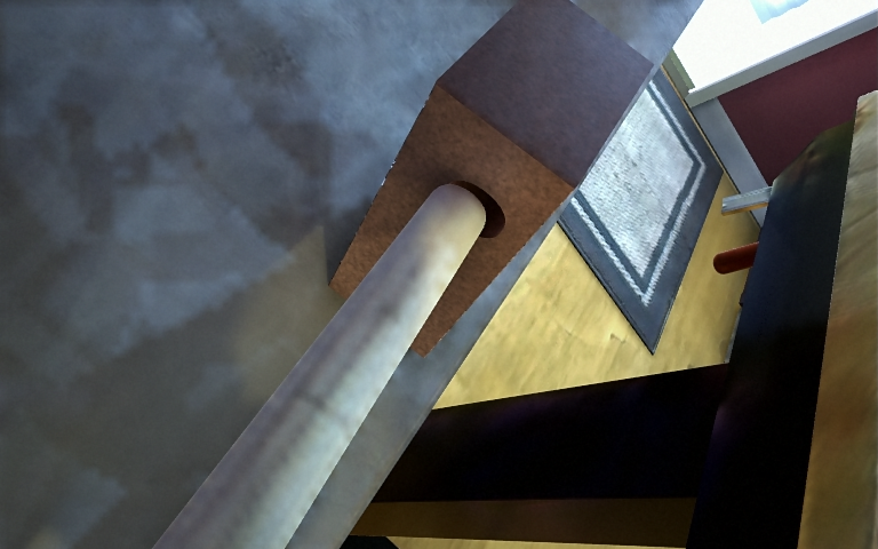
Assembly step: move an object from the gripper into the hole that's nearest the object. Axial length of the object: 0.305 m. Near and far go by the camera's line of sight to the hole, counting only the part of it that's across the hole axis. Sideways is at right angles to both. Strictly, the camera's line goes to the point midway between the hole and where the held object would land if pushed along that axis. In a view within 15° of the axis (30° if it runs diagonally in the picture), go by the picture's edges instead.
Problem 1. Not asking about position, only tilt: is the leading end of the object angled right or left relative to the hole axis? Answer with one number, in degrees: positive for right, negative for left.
-3

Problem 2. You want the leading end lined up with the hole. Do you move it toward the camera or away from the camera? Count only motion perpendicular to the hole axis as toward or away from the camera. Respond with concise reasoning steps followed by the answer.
Leading end at (463, 201), hole at (473, 209)
Gap along the axis ≈ 1.4 mm
Pushed straight in, it lands at (466, 197)
Its miss has a component of 5.7 px toward the camera
Scale that way ≈ 3.86 px/mm
Offset = 5.7 / 3.86 = 1.5 mm
=> Away

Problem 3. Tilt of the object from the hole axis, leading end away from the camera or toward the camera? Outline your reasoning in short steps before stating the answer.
If it were straight, the object would be seen about 45° from end-on
It's seen about 37° from end-on
Its rear end leans 45 - 37 = 8° toward the camera, so its leading end points away from the camera
=> Away

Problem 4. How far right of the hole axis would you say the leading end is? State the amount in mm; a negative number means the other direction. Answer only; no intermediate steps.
-2.3

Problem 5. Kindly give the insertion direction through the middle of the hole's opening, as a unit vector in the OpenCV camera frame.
[0.47, -0.62, 0.63]

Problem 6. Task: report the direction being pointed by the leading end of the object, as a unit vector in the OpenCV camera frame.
[0.37, -0.57, 0.73]

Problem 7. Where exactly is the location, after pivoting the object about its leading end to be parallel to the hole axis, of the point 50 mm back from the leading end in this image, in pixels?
(301, 405)

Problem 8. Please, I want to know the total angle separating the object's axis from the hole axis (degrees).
9 degrees
